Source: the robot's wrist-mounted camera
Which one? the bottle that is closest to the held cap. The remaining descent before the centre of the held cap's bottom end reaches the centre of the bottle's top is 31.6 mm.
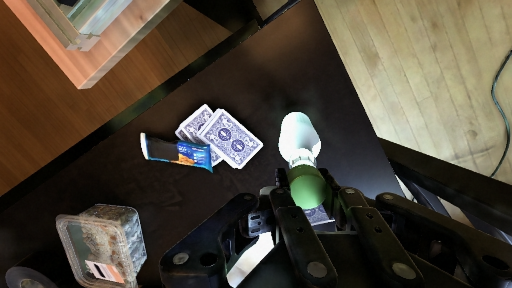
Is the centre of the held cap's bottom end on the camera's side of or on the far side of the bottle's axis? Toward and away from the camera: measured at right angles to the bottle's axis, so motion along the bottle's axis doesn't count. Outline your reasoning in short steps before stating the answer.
Leading end at (303, 181), bottle at (303, 170)
Gap along the axis ≈ 31.6 mm
Pushed straight on, it lands at (300, 163)
Its miss has a component of 7.7 px towards the camera
Scale that way ≈ 1.03 px/mm
Offset = 7.7 / 1.03 = 7.5 mm
=> Camera's side
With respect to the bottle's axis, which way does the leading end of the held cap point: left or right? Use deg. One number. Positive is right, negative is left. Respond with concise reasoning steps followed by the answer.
Leading end at (303, 181)
10 mm back along its center line: (305, 187)
If it were straight, that would be at (304, 188)
The difference has a component of 1.7 px right
At about 1.47 px/mm, that's 1.7 / 1.47 = 1.2 mm
Its back end leans asin(1.2 / 10) = 7° that way, so its leading end points left
=> -7
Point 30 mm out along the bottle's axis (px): (306, 188)
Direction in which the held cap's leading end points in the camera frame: [0.03, -0.29, 0.96]
